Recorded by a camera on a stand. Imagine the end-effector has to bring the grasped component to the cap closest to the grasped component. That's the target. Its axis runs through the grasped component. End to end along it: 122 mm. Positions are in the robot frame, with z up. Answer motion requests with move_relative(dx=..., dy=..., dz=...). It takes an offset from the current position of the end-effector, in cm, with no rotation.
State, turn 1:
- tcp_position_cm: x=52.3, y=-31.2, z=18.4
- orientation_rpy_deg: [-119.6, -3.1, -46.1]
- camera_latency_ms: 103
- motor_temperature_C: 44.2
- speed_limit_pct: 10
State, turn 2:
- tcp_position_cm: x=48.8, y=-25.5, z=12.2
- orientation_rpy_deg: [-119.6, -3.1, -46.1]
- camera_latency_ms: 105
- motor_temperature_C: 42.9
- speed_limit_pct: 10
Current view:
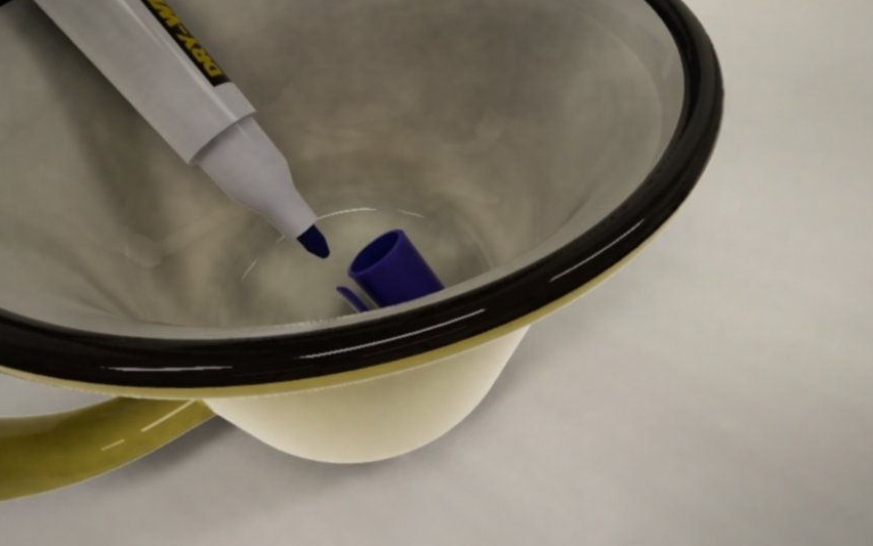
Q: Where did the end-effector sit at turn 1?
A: x=52.3, y=-31.2, z=18.4
